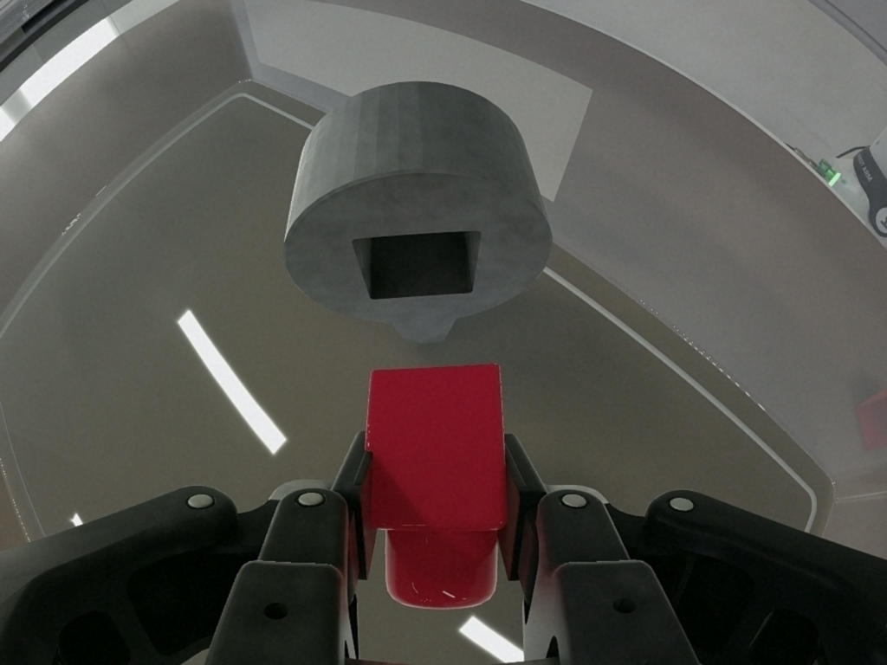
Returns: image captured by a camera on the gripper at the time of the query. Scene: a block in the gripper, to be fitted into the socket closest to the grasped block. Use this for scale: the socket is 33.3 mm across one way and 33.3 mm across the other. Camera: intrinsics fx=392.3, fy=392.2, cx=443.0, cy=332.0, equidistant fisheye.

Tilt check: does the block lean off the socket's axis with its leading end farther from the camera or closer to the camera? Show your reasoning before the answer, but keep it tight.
If it were straight, the block would be seen about 76° from end-on
It's seen about 69° from end-on
Its rear end leans 76 - 69 = 7° closer to the camera, so its leading end points farther from the camera
Answer: farther
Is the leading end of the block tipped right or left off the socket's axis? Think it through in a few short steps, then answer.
Leading end at (442, 390)
50 mm back along its center line: (441, 577)
If it were straight, that would be at (457, 573)
The difference has a component of 16.2 px left
At about 4.0 px/mm, that's 16.2 / 4.0 = 4.0 mm
Its rear end leans asin(4.0 / 50) = 5° that way, so its leading end points right
Answer: right
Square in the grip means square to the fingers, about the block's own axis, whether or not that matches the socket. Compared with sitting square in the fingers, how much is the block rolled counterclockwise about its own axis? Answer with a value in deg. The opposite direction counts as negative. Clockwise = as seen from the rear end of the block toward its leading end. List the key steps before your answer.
Across its leading end, its midline runs from (386, 392) to (499, 387)
Square in the fingers, that would run from (384, 389) to (499, 391)
So it's rolled about 10° counterclockwise
Answer: 10
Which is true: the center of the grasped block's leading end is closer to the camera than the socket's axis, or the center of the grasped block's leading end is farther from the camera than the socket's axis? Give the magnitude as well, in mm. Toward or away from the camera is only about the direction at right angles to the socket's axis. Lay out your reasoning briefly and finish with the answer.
Leading end at (442, 390), socket at (419, 268)
Gap along the axis ≈ 33.7 mm
Pushed straight in, it lands at (433, 283)
Its miss has a component of 15.9 px farther from the camera
Scale that way ≈ 1.72 px/mm
Offset = 15.9 / 1.72 = 9.2 mm
Answer: farther, 9.2 mm
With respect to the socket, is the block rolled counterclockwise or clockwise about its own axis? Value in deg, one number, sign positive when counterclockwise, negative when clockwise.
8
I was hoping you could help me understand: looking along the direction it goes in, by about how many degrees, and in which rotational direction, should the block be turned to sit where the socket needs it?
8° clockwise
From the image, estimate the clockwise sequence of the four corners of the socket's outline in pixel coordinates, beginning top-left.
(350, 239), (481, 230), (472, 292), (370, 299)
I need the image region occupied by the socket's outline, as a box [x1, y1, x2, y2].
[350, 230, 481, 299]
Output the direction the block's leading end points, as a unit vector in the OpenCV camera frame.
[0.00, -0.87, 0.50]
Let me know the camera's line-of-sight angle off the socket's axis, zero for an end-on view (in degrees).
58°
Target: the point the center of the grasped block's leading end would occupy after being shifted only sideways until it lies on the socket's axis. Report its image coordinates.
(426, 382)
